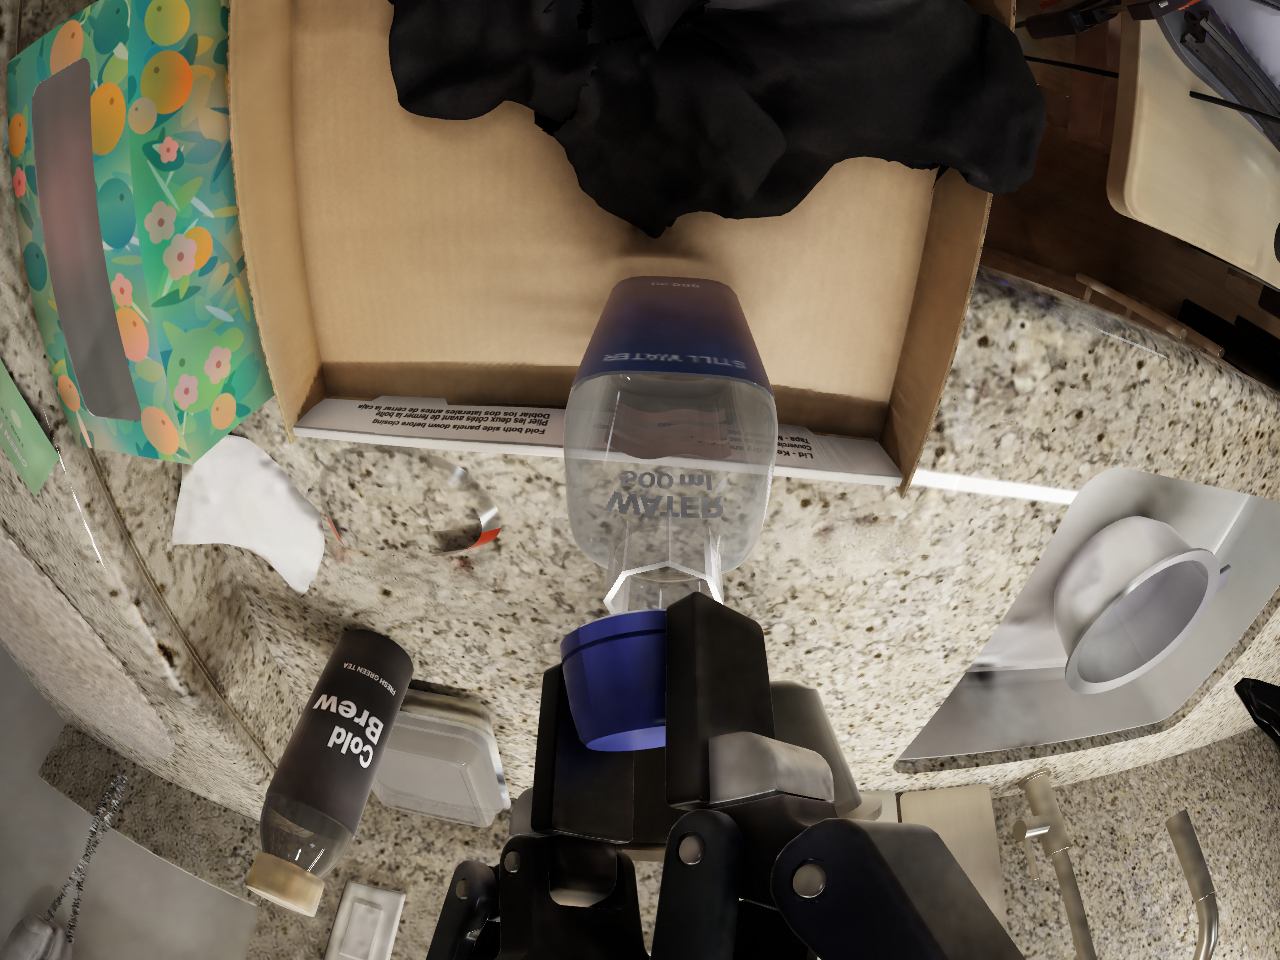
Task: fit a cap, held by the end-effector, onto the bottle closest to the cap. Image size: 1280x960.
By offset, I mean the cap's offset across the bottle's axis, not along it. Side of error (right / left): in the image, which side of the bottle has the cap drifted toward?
Left
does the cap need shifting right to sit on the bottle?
yes
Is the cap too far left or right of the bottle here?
left
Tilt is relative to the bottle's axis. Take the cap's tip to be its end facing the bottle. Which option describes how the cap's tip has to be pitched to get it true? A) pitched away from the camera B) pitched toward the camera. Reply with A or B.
A
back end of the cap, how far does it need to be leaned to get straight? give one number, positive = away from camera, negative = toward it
-20.2°
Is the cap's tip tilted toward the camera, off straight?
Yes.
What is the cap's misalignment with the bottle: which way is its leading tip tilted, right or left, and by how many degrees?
Left, 10.7 degrees
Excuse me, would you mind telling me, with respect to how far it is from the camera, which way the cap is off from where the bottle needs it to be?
Too far from the camera
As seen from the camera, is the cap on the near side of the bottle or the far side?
far
